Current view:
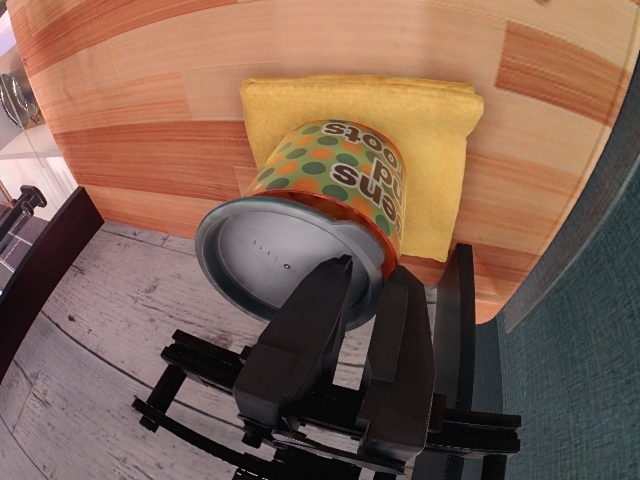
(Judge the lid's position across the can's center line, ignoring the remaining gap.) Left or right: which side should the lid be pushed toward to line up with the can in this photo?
right
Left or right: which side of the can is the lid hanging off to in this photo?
left
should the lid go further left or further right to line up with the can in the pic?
further right
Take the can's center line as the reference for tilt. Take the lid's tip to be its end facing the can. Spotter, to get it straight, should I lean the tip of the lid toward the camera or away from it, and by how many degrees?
Toward the camera, 5°
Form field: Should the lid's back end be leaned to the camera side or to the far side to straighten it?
The back end should be leaned 5° to the far side.
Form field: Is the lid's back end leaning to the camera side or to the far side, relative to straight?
The back end leans 5° to the camera side.
